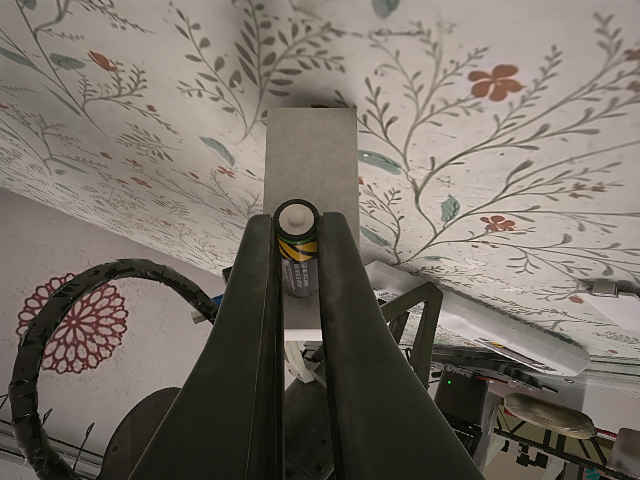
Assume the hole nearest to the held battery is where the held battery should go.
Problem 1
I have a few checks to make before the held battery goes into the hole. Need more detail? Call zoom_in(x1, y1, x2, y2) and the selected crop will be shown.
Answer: zoom_in(240, 230, 350, 340)
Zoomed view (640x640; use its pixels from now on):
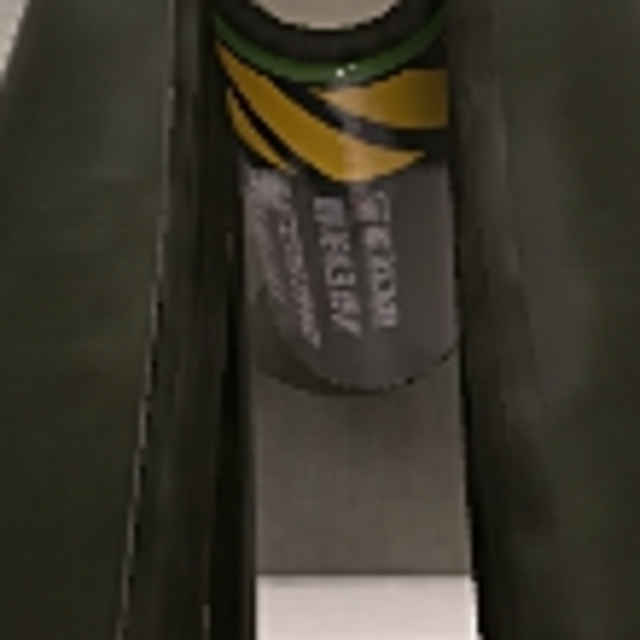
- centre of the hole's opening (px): (348,251)
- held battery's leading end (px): (371,296)
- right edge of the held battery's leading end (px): (470,296)
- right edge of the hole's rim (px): (495,251)
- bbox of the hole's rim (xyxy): [201, 109, 495, 397]
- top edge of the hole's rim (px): (350,109)
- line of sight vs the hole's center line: 13°
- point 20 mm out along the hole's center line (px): (327,153)

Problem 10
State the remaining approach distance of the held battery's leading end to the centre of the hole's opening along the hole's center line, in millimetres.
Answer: Can't tell exactly from nearly end-on: roughly 0 to 7 mm. A look from the side would help.
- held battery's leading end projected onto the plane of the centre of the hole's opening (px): (372,300)
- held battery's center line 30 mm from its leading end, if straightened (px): (344,146)

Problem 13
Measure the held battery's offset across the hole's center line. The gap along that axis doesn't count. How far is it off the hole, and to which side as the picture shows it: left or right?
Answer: 1.3 mm to the right

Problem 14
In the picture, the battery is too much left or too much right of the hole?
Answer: Too much right

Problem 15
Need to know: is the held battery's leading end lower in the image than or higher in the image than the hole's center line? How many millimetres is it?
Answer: lower, 2.7 mm

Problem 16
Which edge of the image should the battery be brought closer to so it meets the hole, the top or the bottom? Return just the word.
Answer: top

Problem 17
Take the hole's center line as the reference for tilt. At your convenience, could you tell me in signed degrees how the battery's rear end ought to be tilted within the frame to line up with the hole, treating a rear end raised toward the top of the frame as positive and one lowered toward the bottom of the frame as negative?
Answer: -6°

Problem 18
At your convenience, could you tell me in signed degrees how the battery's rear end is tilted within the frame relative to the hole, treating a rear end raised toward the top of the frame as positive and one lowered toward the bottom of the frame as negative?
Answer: +6°
